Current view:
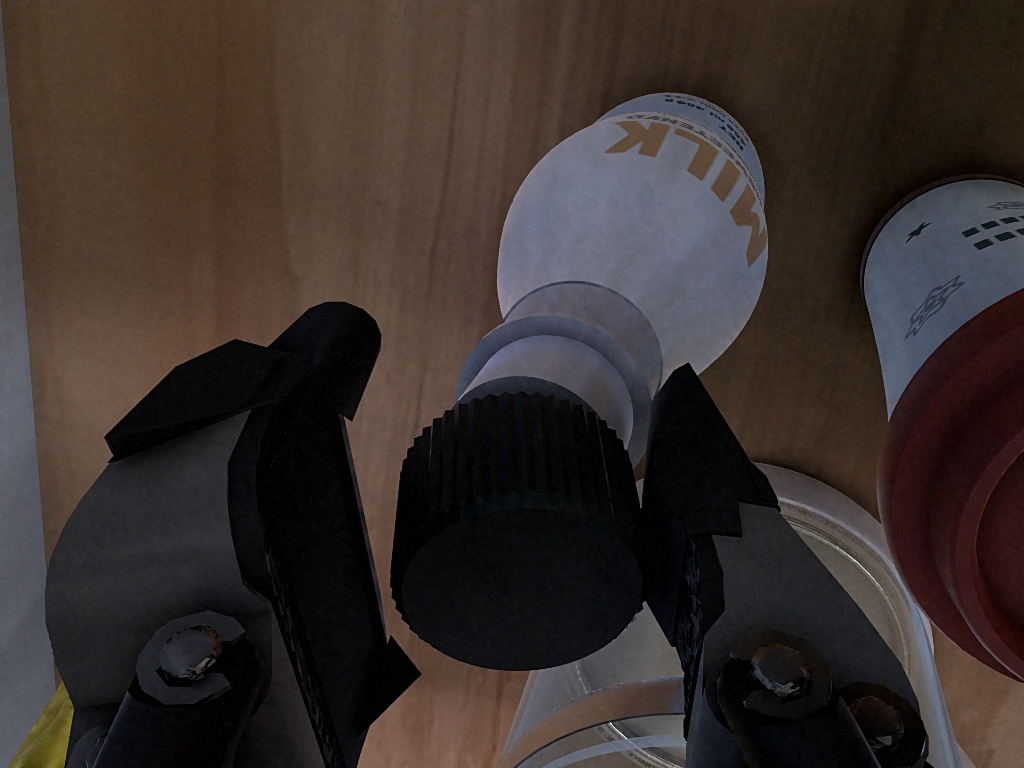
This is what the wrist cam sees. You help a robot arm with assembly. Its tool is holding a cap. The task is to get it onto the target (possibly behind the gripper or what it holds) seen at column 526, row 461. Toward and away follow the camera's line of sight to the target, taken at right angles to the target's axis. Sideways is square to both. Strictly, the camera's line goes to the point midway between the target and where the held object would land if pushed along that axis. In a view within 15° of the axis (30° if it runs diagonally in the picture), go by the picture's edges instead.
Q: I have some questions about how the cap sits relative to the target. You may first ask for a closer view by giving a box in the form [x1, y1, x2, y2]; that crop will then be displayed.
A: [370, 310, 700, 640]
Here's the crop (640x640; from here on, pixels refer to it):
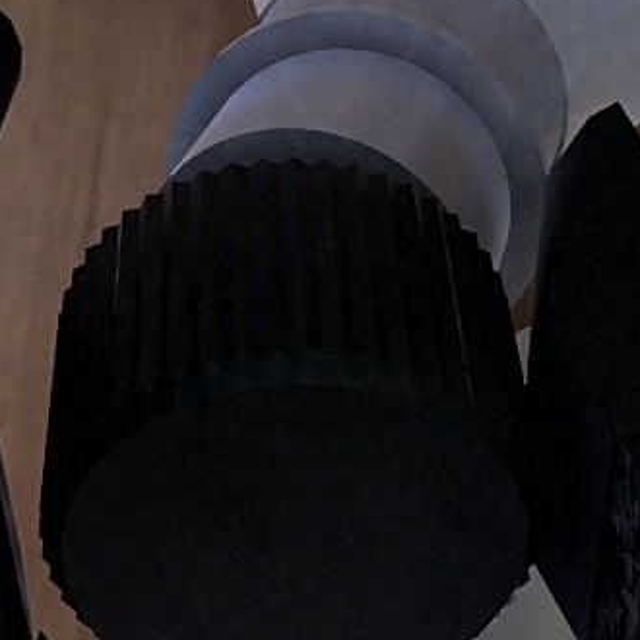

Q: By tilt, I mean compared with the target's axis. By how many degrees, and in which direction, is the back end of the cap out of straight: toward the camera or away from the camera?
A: 7°, away from the camera

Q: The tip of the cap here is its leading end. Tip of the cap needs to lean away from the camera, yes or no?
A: Yes

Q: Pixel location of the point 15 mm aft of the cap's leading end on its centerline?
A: (292, 499)

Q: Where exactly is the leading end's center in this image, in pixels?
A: (284, 337)

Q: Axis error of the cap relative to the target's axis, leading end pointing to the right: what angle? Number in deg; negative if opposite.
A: -20

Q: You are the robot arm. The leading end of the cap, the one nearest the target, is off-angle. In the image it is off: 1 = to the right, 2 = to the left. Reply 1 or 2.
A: 2

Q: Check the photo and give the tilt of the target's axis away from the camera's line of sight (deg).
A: 30°

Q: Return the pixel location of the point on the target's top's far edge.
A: (235, 427)

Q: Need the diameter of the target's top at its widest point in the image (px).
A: 354 px

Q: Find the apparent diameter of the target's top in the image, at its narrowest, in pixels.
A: 305 px

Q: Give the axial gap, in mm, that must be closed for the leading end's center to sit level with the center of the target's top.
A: 7.0 mm

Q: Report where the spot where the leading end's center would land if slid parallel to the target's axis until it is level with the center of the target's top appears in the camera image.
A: (306, 293)

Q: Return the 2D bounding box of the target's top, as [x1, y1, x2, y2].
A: [133, 128, 480, 449]

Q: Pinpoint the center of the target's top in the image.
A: (303, 293)

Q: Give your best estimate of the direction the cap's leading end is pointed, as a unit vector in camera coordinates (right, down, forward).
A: [-0.03, -0.59, 0.81]

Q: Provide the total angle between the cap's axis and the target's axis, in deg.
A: 21°
